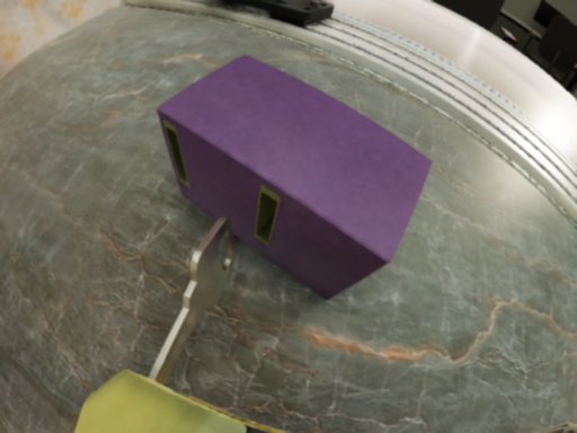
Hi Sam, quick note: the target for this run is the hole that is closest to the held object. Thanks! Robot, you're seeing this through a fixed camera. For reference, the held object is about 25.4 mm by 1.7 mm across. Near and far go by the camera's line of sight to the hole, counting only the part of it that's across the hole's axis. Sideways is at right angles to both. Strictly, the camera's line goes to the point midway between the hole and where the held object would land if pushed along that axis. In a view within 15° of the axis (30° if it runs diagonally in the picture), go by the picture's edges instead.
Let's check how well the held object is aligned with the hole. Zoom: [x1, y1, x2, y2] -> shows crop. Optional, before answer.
[10, 90, 340, 420]
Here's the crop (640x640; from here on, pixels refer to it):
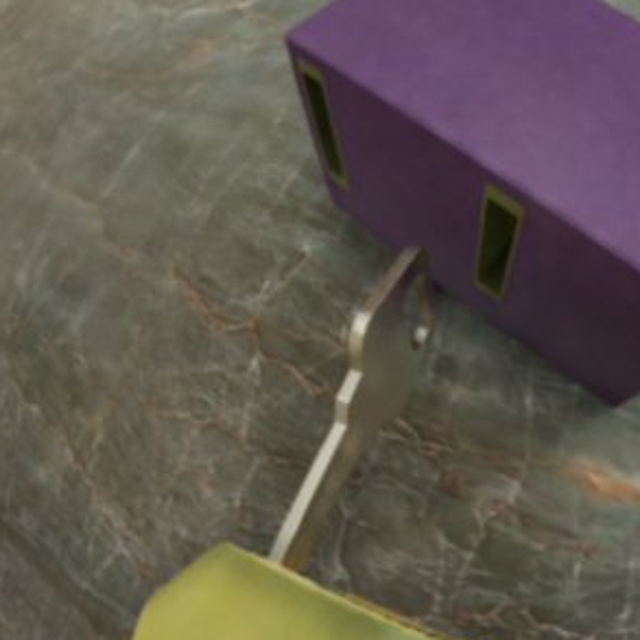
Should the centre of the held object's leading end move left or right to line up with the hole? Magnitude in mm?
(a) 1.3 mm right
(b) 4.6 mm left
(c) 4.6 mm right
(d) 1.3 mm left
c
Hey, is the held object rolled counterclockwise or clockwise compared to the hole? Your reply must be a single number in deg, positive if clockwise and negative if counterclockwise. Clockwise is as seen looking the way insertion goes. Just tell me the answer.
-11
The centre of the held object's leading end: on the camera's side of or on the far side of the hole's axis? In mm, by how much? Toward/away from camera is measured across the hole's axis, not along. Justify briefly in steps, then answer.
Leading end at (428,283), hole at (494,253)
Gap along the axis ≈ 12.5 mm
Pushed straight in, it lands at (480,224)
Its miss has a component of 12.8 px towards the camera
Scale that way ≈ 2.6 px/mm
Offset = 12.8 / 2.6 = 4.9 mm
=> Camera's side, 4.9 mm
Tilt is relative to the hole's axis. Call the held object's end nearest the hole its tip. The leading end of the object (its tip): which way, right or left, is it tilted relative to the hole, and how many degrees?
Left, 11°
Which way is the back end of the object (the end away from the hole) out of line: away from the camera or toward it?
Toward it
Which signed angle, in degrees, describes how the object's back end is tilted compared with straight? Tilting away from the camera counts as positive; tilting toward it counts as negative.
-16°
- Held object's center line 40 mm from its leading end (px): (295,543)
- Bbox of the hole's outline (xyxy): [476, 196, 518, 295]
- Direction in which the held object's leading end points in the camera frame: [0.29, -0.70, 0.65]
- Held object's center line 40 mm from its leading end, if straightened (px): (248,499)
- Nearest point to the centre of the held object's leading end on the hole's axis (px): (446,310)
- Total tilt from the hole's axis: 19°
